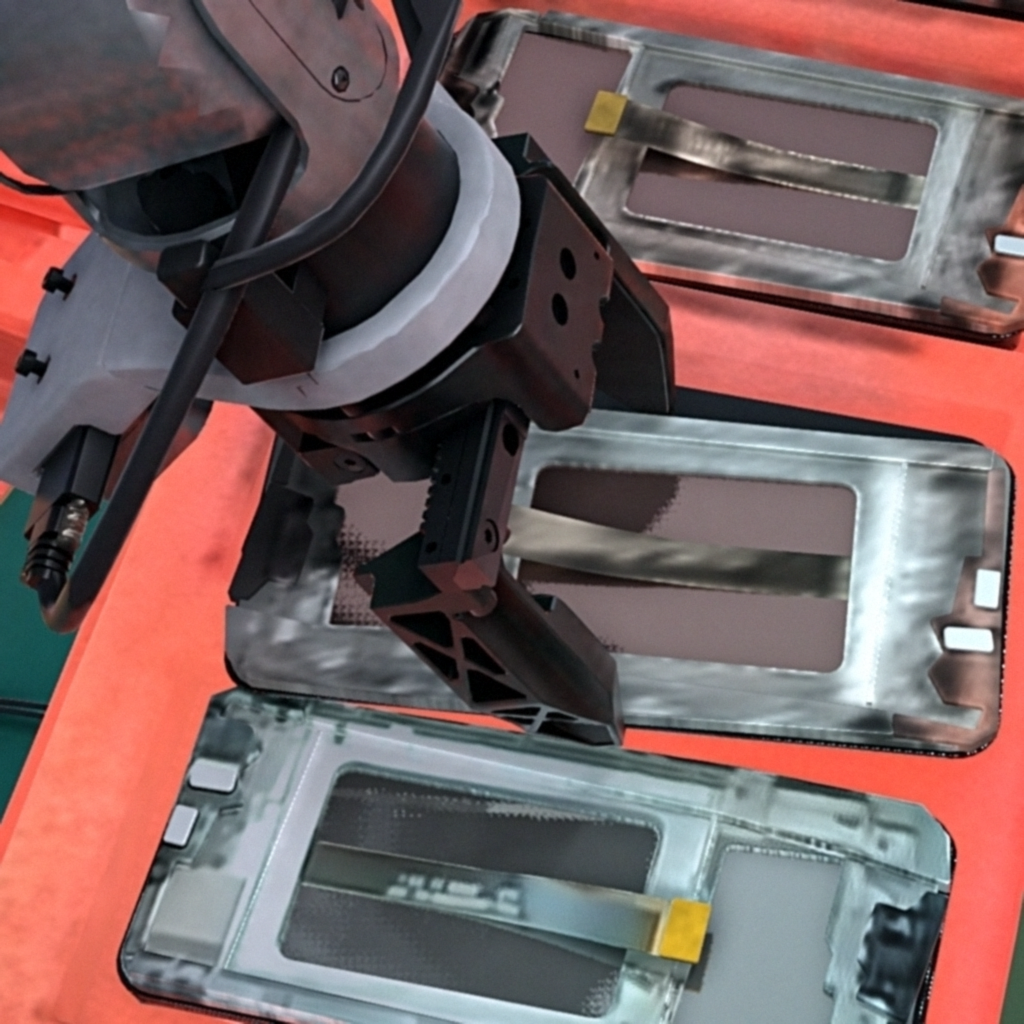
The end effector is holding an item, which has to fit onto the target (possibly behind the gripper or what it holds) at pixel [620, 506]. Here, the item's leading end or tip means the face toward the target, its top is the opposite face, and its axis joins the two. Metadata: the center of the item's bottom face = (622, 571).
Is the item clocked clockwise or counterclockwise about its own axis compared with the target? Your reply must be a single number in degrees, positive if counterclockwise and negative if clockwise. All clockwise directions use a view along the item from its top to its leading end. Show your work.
Across its leading end, its midline runs from (252, 537) to (1009, 605)
Matched to the target, that would run from (262, 504) to (1004, 641)
So it's rolled about 6° counterclockwise
=> 6
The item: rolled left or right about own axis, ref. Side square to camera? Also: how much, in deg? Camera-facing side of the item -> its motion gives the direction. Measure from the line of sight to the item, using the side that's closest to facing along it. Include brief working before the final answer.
Across its leading end, its midline runs from (252, 537) to (1009, 605)
Square to the camera, that would run from (244, 612) to (1004, 528)
So it's rolled about 13° left
=> Left, 13°
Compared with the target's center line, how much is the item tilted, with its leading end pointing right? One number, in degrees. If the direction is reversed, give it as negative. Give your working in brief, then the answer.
Leading end at (622, 571)
10 mm back along its center line: (619, 545)
If it were straight, that would be at (621, 542)
The difference has a component of 1.7 px left
At about 4.91 px/mm, that's 1.7 / 4.91 = 0.3 mm
Its top leans asin(0.3 / 10) = 2° that way, so its leading end points right
=> 2
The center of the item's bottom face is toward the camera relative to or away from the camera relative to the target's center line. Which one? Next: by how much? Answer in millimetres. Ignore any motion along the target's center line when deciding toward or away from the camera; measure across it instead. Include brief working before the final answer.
Leading end at (622, 571), target at (620, 506)
Gap along the axis ≈ 23.5 mm
Pushed straight on, it lands at (625, 634)
Its miss has a component of 127.3 px toward the camera
Scale that way ≈ 3.77 px/mm
Offset = 127.3 / 3.77 = 33.8 mm
=> Toward, 33.8 mm
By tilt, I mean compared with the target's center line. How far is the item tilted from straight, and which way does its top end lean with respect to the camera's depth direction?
4 degrees, top end toward the camera
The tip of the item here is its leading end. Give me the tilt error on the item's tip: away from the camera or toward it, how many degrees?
Away from the camera, 4°
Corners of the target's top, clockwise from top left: (330, 321), (1006, 441), (947, 715), (228, 573)
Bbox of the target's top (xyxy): [228, 321, 1006, 715]
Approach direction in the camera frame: [0.06, 0.59, 0.80]
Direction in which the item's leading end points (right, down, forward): [0.09, 0.53, 0.84]
